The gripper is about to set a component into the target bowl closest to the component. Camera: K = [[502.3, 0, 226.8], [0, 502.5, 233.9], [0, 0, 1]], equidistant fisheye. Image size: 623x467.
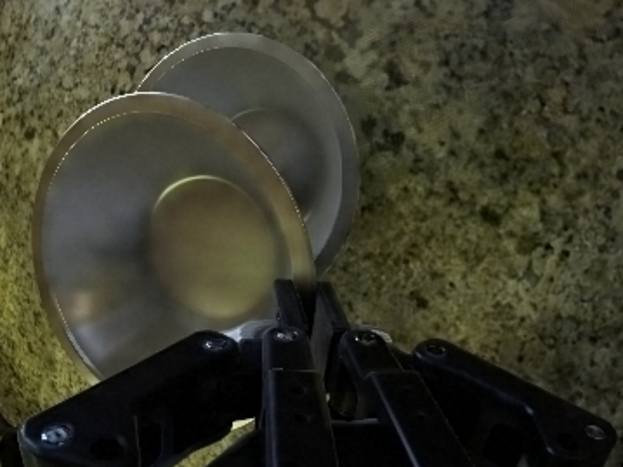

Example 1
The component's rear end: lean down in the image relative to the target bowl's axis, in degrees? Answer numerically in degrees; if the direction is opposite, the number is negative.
+2
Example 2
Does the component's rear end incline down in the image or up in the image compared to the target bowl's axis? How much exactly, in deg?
2° down
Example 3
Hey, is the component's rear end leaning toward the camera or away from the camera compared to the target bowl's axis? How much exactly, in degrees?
0°
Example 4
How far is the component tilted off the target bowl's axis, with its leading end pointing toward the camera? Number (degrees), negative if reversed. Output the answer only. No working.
0
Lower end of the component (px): [209, 251]
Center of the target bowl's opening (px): [219, 174]
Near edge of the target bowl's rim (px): [340, 145]
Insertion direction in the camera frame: [0.51, -0.15, 0.85]
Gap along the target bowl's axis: 0.017 m
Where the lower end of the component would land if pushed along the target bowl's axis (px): [227, 245]
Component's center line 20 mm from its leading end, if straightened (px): [184, 259]
